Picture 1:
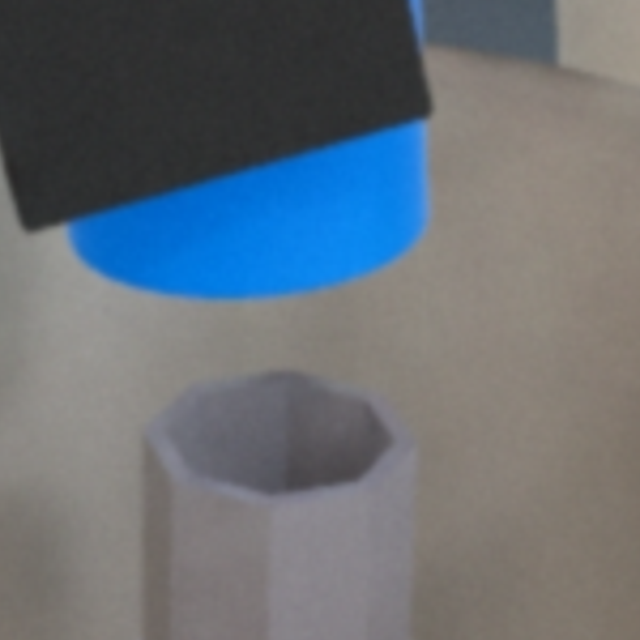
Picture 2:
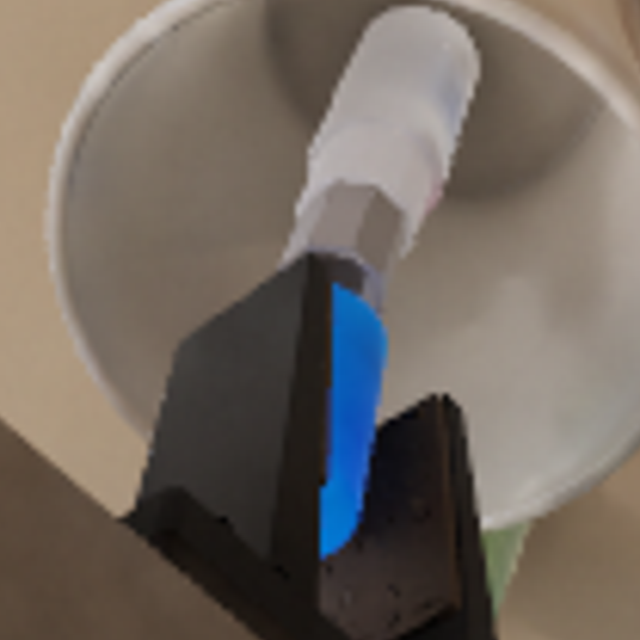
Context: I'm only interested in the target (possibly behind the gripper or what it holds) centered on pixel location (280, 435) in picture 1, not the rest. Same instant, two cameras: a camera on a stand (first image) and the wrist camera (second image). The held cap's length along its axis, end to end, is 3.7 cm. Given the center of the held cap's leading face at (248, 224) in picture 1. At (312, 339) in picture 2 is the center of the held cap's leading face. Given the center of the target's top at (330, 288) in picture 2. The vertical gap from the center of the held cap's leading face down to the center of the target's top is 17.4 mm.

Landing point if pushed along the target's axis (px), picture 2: (337, 275)
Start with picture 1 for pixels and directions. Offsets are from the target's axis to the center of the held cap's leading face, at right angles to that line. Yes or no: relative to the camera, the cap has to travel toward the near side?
No
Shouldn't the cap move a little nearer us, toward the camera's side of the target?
No
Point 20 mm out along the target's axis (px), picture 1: (284, 175)
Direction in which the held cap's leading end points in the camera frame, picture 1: [0.04, 0.91, 0.42]
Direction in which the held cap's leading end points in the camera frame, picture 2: [0.18, -0.67, 0.72]
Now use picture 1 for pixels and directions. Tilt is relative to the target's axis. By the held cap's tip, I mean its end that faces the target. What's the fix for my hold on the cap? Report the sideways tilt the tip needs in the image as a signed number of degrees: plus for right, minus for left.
-4°
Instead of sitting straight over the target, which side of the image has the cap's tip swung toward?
Right
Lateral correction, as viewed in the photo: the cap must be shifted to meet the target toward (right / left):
Right
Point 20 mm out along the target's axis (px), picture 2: (302, 363)
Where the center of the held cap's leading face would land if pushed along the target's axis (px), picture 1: (245, 450)
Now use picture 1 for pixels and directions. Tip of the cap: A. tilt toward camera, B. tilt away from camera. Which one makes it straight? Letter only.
B
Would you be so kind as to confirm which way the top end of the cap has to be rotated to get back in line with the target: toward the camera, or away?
Toward
